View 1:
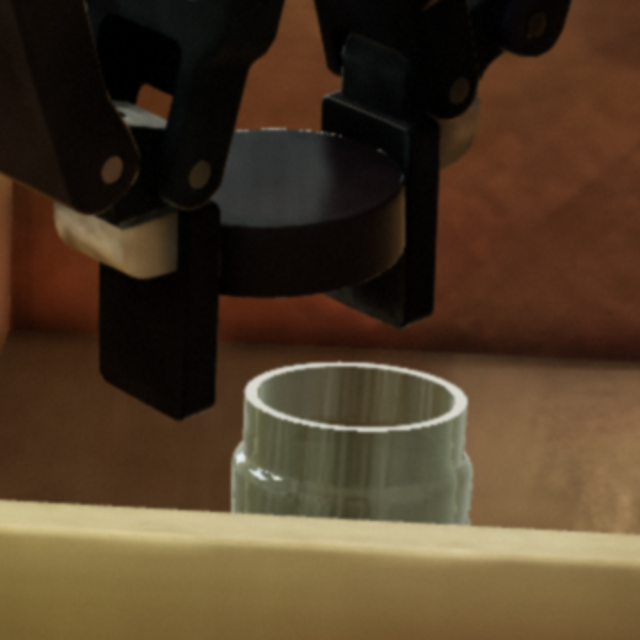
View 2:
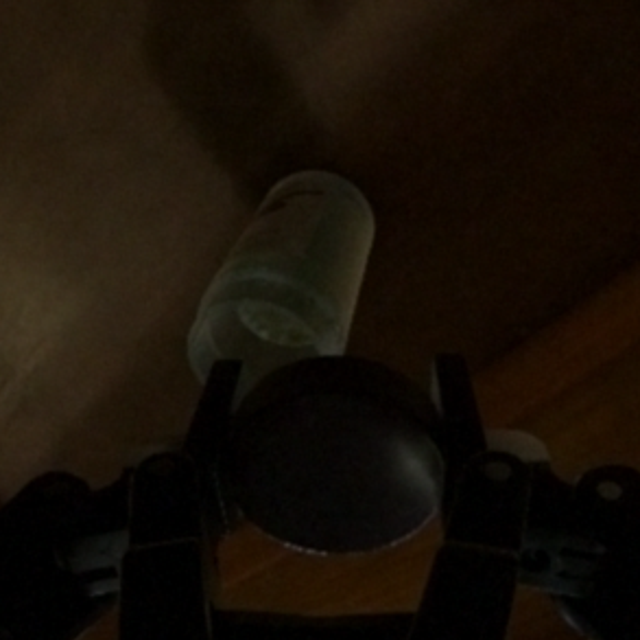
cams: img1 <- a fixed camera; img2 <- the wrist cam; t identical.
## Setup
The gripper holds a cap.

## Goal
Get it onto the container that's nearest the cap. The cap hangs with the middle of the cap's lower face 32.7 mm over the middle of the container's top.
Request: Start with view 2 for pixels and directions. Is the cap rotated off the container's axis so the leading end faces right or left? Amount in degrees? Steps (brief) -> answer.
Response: Leading end at [337, 443]
10 mm back along its center line: [335, 477]
If it were straight, that would be at [329, 479]
The difference has a component of 4.9 px right
At about 5.08 px/mm, that's 4.9 / 5.08 = 1.0 mm
Its tail end leans asin(1.0 / 10) = 6° that way, so its leading end points left
Answer: Left, 6°

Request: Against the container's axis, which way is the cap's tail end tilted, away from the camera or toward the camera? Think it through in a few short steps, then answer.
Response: If it were straight, the cap would be seen about 46° from end-on
It's seen about 41° from end-on
Its tail end leans 46 - 41 = 5° toward the camera, so its leading end points away from the camera
Answer: Toward

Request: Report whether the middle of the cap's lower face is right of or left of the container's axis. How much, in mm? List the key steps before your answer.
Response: Leading end at [337, 443], container at [257, 362]
Gap along the axis ≈ 32.7 mm
Pushed straight on, it lands at [358, 350]
Its miss has a component of 92.6 px right
Scale that way ≈ 3.97 px/mm
Offset = 92.6 / 3.97 = 23.3 mm
Answer: Right, 23.3 mm

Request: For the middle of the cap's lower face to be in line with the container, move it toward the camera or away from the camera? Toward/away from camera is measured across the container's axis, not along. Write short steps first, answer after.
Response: View 2: leading end at [337, 443], container at [257, 362]
View 1: leading end at [270, 244], container at [355, 395]
Let g be the gap along the axis, d the offset away from view 2's camera, and s the offset to the right in view 2
s ≈ 23.3 mm
In view 2 it looks 9.0 mm out along the axis: 0.65 g + 0.75 d - 0.08 s = 9.0
In view 1 it looks 24.1 mm out along the axis: 0.95 g + 0.28 d - 0.13 s = 24.1
Solving: g = 32.6 mm, d = -13.8 mm
Answer: Away
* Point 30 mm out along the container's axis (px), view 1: [363, 227]
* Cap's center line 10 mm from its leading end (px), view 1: [269, 188]
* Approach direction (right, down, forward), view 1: [-0.04, 0.95, 0.30]
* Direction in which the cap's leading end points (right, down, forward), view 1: [0.01, 0.91, 0.42]
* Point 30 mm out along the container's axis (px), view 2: [224, 443]
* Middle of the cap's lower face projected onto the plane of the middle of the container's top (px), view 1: [263, 432]
